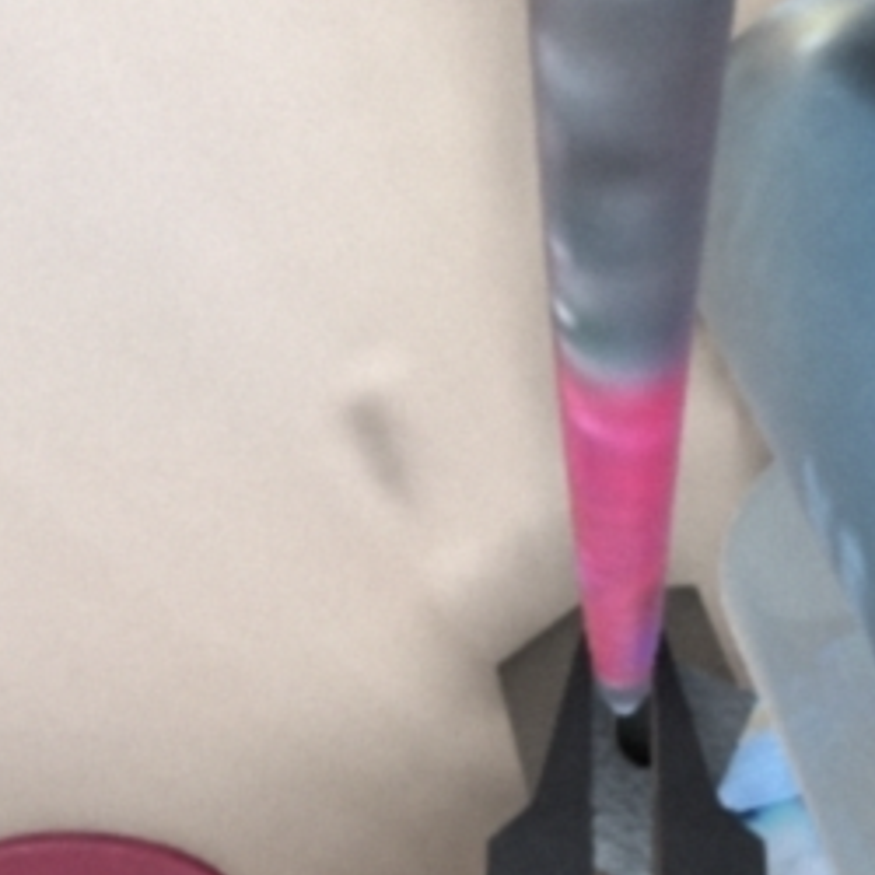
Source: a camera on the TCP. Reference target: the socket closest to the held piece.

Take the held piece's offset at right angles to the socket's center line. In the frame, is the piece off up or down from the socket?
up
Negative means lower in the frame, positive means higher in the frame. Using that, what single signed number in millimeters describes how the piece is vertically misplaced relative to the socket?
+3.9 mm
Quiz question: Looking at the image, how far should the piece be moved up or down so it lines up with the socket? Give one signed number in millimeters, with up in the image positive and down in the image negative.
-3.9 mm
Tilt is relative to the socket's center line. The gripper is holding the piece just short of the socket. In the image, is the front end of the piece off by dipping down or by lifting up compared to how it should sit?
down
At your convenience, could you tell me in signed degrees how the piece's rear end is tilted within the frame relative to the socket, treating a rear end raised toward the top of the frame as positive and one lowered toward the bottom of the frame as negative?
+9°
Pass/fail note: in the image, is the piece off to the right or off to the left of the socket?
Off to the left
